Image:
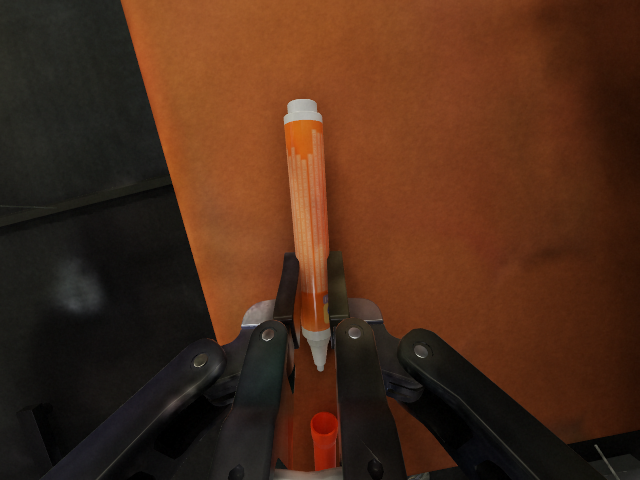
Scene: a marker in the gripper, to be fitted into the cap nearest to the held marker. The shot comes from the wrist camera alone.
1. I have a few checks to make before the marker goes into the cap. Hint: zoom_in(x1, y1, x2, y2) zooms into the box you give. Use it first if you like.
zoom_in(210, 290, 390, 470)
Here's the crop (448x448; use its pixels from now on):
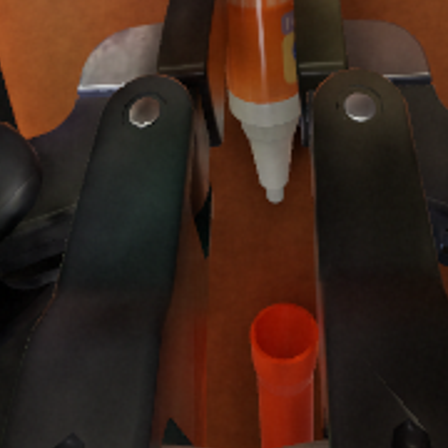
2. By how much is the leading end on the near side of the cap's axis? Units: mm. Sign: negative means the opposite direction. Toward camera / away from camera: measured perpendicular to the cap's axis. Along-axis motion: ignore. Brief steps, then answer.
Leading end at x=275, y=198, cap at x=284, y=331
Gap along the axis ≈ 29.5 mm
Pushed straight in, it lands at x=279, y=325
Its miss has a component of 6.3 px to the far side
Scale that way ≈ 4.1 px/mm
Offset = 6.3 / 4.1 = 1.5 mm
Answer: -1.5
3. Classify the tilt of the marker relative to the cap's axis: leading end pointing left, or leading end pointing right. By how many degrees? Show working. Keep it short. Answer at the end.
Leading end at x=275, y=198
30 mm back along its center line: x=266, y=74
If it were straight, that would be at x=271, y=64
The difference has a component of 4.6 px left
At about 4.85 px/mm, that's 4.6 / 4.85 = 0.9 mm
Its rear end leans asin(0.9 / 30) = 2° that way, so its leading end points right
Answer: Right, 2°
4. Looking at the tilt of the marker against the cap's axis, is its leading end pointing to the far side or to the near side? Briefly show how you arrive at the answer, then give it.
If it were straight, the marker would be seen about 55° from end-on
It's seen about 47° from end-on
Its rear end leans 55 - 47 = 8° to the near side, so its leading end points to the far side
Answer: Far side
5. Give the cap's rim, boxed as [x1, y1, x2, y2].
[254, 306, 313, 359]
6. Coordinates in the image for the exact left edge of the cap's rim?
x=254, y=332
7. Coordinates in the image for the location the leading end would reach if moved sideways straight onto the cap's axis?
x=280, y=203
